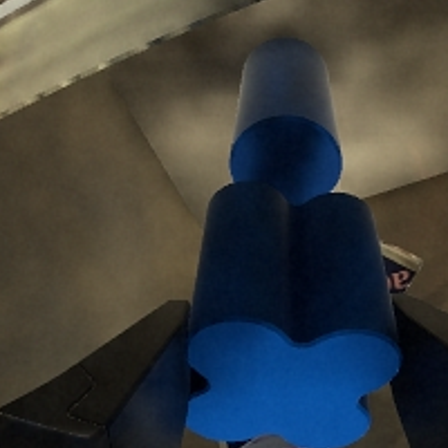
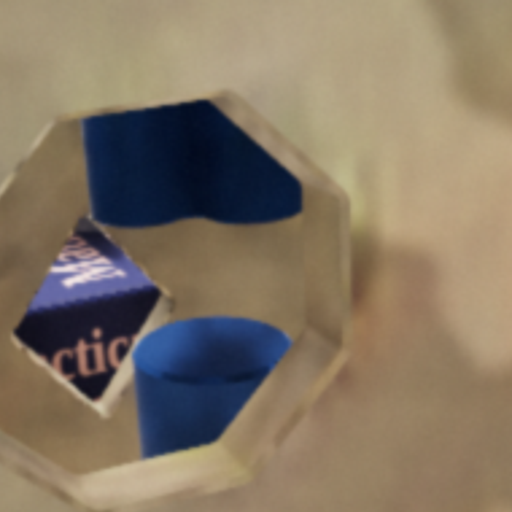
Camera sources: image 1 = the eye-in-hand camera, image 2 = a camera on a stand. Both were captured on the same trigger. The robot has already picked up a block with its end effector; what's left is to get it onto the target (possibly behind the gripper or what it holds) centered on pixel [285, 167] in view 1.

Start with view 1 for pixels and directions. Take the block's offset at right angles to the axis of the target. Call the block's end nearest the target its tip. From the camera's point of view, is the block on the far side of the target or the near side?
The far side

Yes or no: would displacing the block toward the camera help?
Yes

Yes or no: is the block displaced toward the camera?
No

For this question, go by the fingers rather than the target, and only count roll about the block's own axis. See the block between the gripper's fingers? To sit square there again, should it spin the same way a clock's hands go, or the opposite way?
It should spin the opposite way to a clock's hands, by 7.9°.
